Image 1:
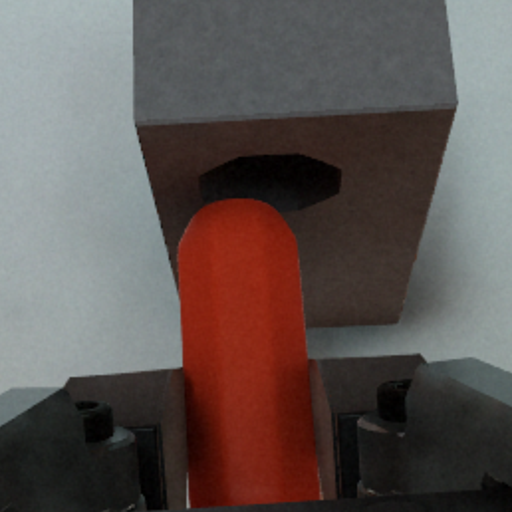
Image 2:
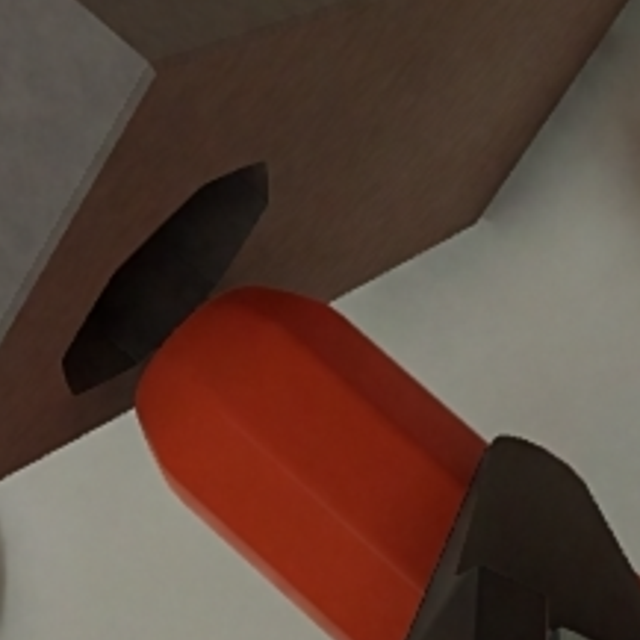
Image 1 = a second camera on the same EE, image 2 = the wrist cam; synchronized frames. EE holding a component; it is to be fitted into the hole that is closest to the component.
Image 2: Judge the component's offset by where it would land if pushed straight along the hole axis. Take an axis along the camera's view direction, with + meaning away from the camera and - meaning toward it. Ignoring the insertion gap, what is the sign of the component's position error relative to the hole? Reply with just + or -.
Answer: +
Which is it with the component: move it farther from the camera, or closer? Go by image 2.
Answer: Move it closer to the camera, 5.9 mm.
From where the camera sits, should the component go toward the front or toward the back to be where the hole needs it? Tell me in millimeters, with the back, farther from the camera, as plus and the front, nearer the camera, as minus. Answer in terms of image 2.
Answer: -5.9 mm
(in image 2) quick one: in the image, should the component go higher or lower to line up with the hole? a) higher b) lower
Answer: a
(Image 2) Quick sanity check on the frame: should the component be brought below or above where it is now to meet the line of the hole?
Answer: Above
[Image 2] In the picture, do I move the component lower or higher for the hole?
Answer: Move it higher in the picture.
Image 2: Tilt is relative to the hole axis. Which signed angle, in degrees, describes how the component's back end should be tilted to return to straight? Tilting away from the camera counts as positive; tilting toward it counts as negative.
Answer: +4°
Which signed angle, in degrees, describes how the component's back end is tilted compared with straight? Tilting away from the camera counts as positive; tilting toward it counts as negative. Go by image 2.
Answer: -4°
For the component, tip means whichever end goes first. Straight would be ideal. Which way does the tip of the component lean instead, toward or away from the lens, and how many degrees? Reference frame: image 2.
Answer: Away from the lens, 4°
